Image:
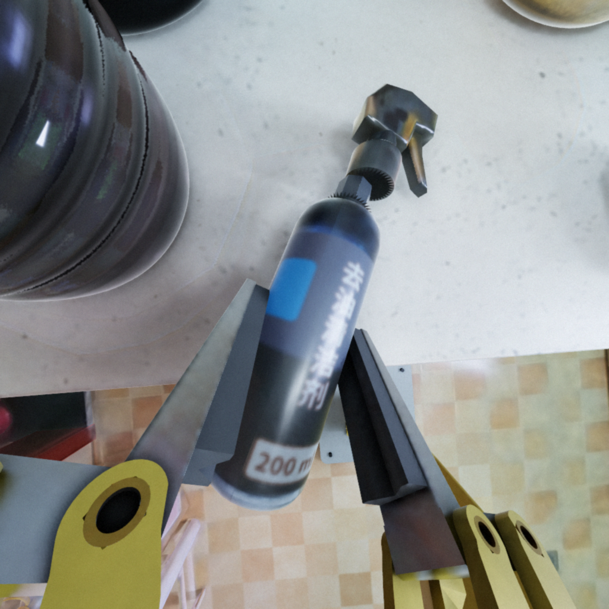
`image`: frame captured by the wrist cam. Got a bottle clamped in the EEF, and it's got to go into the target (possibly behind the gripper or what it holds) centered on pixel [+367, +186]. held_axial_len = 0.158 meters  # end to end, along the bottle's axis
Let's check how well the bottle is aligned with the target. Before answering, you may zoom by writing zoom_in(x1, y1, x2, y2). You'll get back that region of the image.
zoom_in(270, 140, 430, 300)
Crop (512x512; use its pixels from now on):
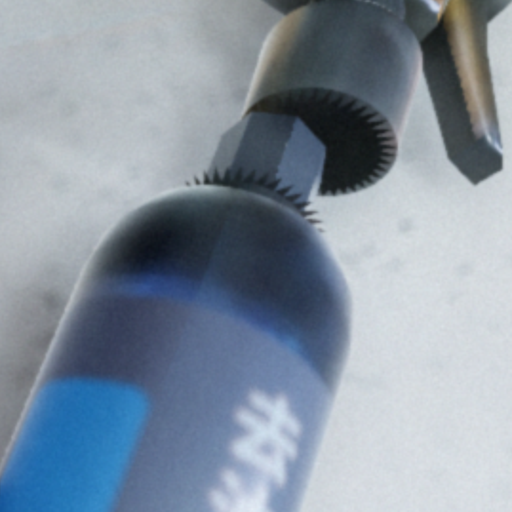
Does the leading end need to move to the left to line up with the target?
no
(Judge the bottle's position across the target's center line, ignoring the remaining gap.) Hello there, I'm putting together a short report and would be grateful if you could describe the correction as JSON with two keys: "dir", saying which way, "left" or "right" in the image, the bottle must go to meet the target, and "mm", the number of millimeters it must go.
{"dir": "right", "mm": 7}
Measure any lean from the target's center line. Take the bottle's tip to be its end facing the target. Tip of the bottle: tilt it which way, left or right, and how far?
3° to the left
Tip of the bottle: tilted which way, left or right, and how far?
3° to the right
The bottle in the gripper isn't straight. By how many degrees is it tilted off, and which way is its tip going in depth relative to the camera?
10°, tip away from the camera
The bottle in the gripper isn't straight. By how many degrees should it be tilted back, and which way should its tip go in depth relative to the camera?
10°, tip toward the camera
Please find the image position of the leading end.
(271, 158)
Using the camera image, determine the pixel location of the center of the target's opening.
(313, 149)
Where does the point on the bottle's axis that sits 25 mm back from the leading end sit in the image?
(230, 270)
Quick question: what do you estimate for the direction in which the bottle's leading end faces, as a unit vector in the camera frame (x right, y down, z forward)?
[0.35, -0.92, 0.17]
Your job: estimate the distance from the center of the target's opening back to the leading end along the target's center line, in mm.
3 mm
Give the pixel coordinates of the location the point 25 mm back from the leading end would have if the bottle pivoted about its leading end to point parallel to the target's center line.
(233, 284)
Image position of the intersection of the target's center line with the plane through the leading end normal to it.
(308, 165)
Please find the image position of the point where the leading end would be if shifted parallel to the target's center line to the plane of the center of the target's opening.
(276, 142)
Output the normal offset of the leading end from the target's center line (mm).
7 mm
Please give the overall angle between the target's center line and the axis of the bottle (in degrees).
10°
